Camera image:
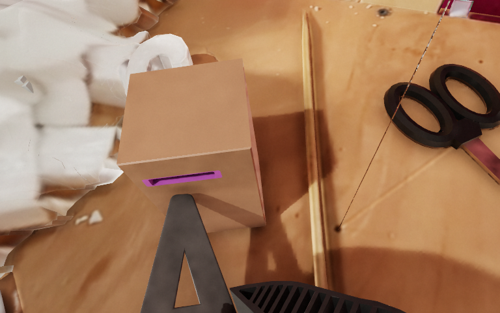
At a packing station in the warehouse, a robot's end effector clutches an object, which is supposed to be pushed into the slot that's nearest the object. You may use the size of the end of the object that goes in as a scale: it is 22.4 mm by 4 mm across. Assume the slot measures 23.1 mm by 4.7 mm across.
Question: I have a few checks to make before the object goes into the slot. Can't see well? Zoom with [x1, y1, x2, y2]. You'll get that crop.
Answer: [70, 113, 270, 313]
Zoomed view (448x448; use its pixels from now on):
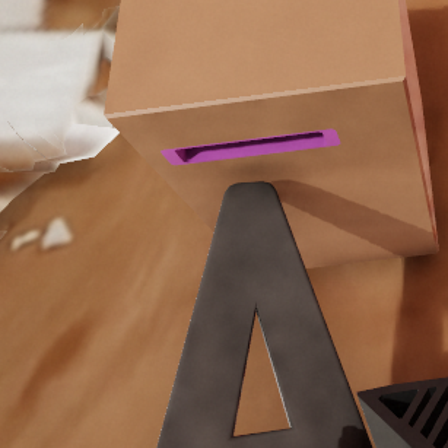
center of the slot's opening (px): (251, 147)
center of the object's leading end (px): (250, 185)
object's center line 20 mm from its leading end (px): (256, 308)
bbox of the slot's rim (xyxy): [173, 131, 327, 163]
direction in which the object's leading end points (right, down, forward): [-0.14, -0.88, 0.45]
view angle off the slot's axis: 62°
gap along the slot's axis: 2.2 mm
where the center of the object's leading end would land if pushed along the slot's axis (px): (250, 173)
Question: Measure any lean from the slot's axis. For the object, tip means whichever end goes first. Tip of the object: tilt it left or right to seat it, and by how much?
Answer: Right by 4°
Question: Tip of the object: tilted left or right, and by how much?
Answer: Left by 4°
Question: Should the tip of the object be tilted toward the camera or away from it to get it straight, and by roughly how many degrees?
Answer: Away from the camera, 3°
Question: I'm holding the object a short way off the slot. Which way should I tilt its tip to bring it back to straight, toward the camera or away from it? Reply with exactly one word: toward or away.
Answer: away
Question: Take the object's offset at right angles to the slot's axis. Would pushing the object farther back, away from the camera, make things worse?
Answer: Yes
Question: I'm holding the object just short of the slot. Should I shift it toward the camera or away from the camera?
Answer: I should shift it toward the camera.
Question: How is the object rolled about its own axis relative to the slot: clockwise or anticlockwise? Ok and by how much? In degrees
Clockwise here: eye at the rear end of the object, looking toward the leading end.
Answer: clockwise, 16°
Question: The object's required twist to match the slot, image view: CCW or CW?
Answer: CCW
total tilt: 5°
